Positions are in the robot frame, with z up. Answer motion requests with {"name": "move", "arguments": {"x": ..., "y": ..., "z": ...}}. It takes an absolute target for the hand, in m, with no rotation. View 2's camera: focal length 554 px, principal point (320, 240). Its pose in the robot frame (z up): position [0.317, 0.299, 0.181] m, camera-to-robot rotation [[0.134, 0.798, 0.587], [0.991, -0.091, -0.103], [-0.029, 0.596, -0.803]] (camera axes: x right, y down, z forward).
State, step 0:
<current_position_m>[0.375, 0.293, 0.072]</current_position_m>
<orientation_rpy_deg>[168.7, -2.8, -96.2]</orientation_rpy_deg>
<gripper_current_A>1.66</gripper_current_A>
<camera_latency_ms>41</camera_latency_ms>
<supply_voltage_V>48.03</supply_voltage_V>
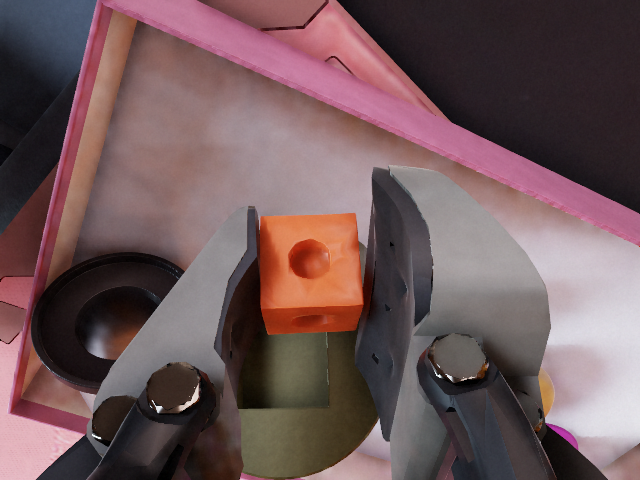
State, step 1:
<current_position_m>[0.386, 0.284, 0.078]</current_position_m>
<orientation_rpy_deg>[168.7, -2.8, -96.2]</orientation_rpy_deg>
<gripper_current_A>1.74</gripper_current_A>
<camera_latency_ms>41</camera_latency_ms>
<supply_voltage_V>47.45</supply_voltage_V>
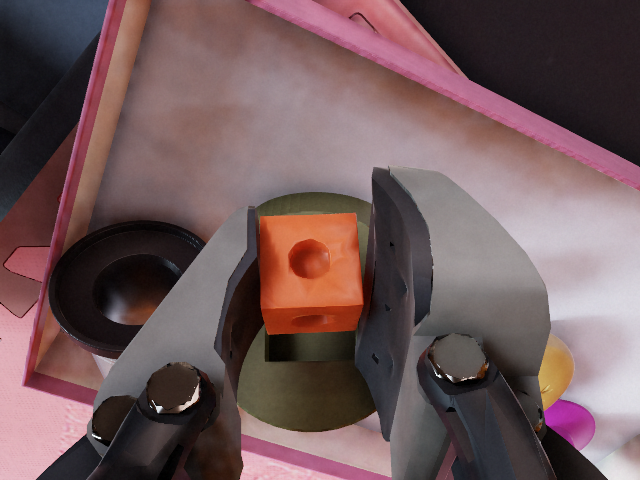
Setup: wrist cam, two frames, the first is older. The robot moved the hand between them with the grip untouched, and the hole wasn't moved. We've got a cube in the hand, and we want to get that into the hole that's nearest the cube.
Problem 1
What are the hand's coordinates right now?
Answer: [0.386, 0.284, 0.078]

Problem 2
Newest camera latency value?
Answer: 41 ms
